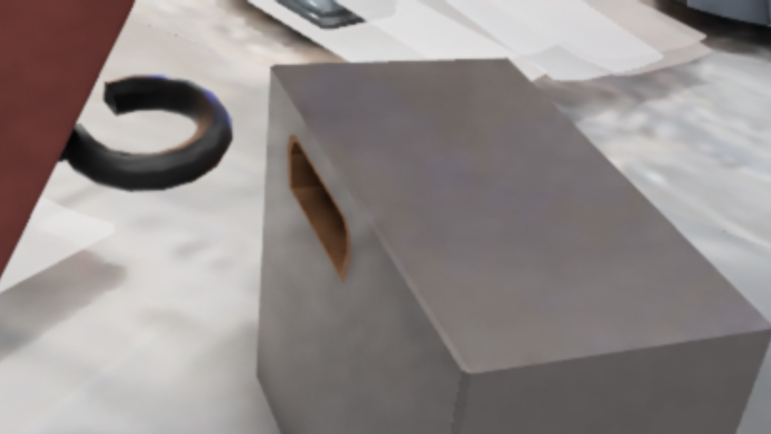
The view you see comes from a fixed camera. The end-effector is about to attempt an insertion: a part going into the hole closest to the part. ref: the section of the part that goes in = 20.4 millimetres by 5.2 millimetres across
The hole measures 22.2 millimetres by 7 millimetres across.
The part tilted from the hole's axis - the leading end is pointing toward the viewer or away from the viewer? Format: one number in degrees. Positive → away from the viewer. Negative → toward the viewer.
-4

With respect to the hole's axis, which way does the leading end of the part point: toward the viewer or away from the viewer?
toward

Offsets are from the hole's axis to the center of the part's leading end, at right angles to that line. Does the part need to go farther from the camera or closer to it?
Closer to the camera, by 9.5 mm.

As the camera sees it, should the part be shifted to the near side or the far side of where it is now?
the near side

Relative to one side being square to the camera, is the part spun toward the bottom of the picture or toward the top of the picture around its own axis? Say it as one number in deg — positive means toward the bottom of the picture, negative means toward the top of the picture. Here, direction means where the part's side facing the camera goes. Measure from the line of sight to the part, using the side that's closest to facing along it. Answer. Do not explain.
+36

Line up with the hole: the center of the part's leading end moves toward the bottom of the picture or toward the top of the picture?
down

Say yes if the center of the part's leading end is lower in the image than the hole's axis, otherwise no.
no

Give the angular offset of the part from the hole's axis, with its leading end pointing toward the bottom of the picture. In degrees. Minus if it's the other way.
-6

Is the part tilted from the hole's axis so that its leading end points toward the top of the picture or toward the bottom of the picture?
up

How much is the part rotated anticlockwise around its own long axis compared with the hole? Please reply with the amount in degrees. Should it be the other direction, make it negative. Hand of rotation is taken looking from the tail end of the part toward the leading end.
-8
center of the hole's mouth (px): [316, 204]
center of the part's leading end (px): [231, 118]
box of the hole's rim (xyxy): [290, 142, 346, 270]
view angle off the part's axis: 80 degrees
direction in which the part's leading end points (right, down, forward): [0.92, -0.21, 0.33]
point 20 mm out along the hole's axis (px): [141, 218]
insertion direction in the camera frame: [0.91, -0.13, 0.40]

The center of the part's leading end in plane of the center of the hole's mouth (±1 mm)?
no
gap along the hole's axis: 6.8 mm
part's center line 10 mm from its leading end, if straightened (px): [146, 122]
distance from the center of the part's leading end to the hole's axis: 14.3 mm
